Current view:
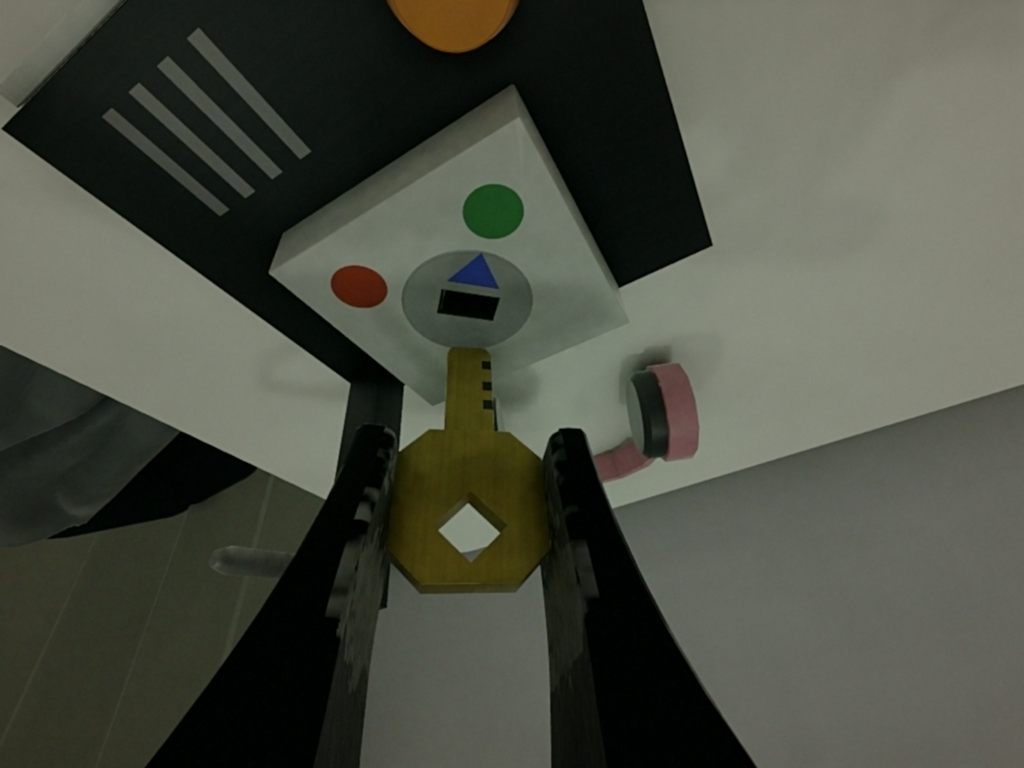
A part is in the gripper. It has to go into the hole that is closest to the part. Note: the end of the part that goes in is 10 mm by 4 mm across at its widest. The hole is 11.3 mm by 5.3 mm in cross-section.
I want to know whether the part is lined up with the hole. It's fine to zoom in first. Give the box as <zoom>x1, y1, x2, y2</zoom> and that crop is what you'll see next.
<zoom>300, 240, 600, 540</zoom>
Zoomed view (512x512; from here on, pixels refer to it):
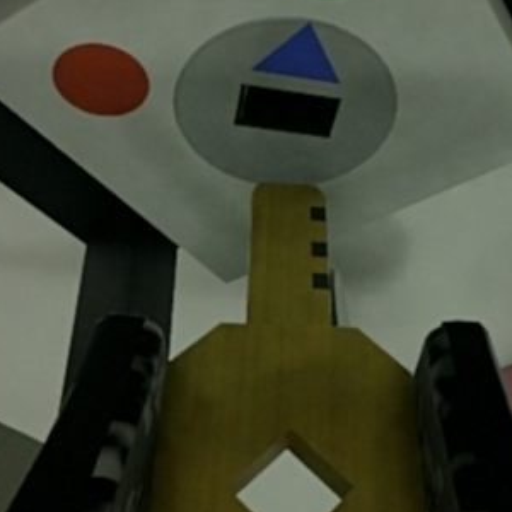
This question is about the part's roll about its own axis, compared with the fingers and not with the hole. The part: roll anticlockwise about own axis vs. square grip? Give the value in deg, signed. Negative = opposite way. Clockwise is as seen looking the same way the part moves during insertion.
-3
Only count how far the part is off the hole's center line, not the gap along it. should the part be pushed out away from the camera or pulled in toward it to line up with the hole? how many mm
pulled in toward the camera, 7.9 mm
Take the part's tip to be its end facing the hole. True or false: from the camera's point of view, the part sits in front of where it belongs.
False
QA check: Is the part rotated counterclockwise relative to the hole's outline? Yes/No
Yes
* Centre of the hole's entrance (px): x=287, y=111
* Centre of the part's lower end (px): x=287, y=187
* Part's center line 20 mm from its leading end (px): x=288, y=307
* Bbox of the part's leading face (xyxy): [253, 177, 321, 197]
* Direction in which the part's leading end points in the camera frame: [-0.06, -0.77, 0.63]
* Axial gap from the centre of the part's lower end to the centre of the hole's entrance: 6.5 mm
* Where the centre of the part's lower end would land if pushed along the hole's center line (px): x=286, y=154
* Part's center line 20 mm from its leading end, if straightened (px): x=290, y=307
